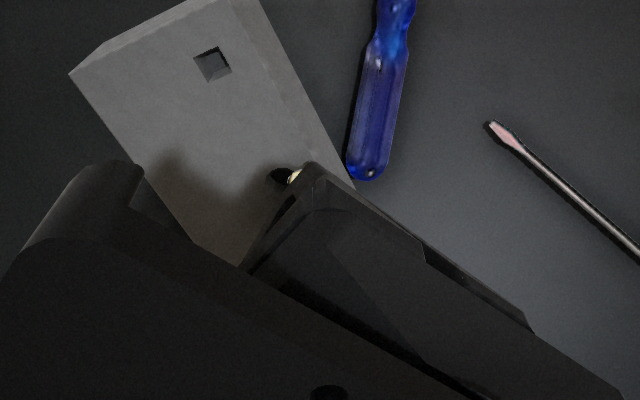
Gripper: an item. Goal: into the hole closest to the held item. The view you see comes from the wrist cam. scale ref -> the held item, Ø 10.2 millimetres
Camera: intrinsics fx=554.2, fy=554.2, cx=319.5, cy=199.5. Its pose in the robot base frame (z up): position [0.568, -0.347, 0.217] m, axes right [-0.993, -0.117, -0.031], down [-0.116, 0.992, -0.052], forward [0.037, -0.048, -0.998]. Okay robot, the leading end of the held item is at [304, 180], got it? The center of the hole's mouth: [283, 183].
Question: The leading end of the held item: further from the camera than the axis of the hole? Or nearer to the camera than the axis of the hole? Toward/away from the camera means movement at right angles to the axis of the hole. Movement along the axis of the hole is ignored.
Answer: nearer
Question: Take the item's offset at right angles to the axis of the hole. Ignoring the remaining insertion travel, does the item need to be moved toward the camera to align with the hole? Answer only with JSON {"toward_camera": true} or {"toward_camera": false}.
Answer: {"toward_camera": false}
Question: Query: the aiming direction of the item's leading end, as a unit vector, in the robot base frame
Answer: [0.10, -0.64, -0.76]
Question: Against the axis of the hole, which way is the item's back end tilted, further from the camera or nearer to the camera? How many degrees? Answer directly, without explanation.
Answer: further, 2°
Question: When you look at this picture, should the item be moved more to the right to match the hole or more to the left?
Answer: left
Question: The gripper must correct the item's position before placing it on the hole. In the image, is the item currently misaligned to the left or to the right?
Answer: To the right
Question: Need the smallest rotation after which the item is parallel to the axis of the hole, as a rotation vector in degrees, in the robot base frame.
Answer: [2, 3, -2]
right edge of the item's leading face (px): [321, 183]
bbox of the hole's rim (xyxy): [265, 167, 301, 198]
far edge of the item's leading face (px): [301, 194]
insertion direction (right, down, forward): [0.06, -0.57, 0.82]
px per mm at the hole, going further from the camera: 2.8
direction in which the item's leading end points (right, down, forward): [0.00, -0.61, 0.80]
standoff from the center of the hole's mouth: 1 mm
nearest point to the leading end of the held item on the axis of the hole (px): [283, 184]
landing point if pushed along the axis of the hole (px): [304, 179]
